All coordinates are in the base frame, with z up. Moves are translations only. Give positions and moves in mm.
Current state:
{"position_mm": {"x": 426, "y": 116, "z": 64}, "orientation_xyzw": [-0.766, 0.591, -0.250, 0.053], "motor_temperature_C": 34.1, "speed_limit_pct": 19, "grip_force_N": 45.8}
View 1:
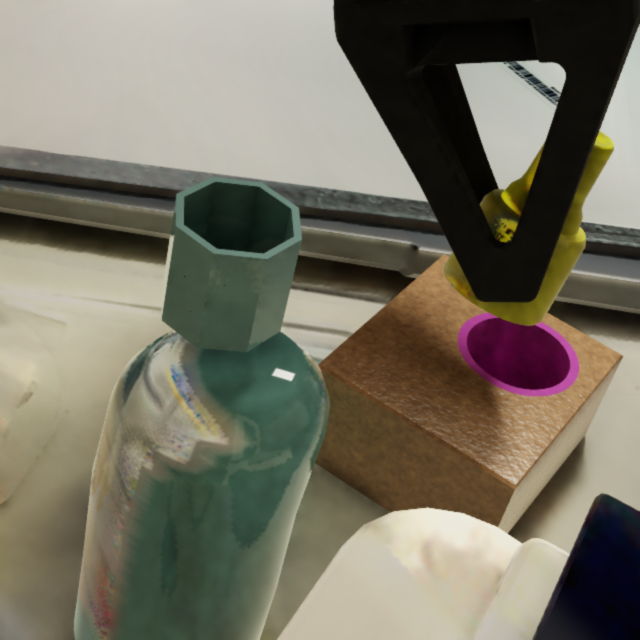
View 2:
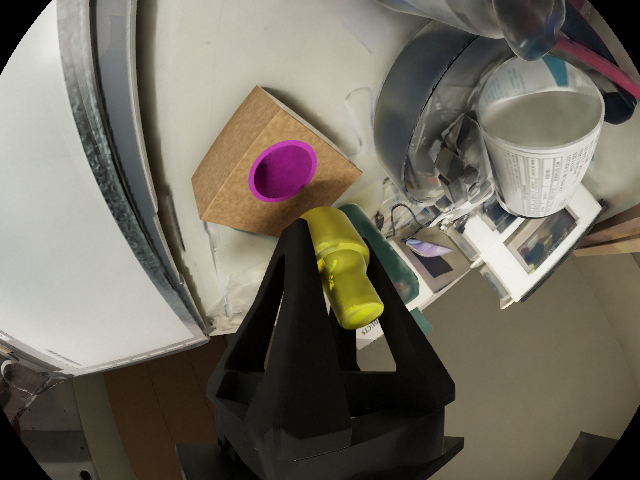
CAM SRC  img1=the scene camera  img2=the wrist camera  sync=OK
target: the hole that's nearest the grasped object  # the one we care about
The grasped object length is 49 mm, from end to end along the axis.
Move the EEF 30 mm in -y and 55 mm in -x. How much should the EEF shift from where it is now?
{"x": -55, "y": -30, "z": 0}
